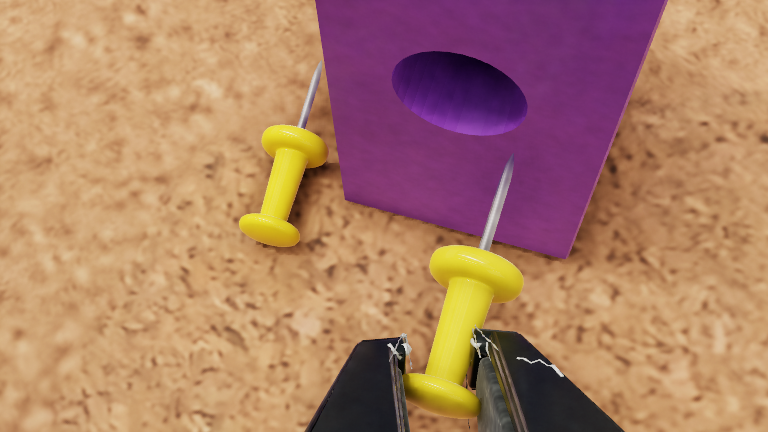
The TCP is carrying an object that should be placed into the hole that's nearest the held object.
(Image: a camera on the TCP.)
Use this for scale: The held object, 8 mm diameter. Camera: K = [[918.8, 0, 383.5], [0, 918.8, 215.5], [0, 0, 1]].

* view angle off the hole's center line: 58°

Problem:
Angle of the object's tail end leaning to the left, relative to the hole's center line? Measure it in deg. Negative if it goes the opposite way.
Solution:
+1

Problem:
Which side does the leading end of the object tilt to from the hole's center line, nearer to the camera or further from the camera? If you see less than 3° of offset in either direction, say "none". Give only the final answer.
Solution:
none
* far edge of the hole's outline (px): (450, 130)
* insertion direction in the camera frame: [0.30, -0.86, 0.40]
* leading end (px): (513, 152)
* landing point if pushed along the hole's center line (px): (521, 124)

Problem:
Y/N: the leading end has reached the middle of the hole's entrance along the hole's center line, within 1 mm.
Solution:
no

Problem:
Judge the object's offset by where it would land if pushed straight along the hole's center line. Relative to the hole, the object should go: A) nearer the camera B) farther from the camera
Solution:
A

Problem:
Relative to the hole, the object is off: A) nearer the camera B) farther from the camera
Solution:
B

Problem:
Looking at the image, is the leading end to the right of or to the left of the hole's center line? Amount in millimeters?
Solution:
6 mm right
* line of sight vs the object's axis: 61°
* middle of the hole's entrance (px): (458, 95)
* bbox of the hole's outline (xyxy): [391, 51, 527, 135]
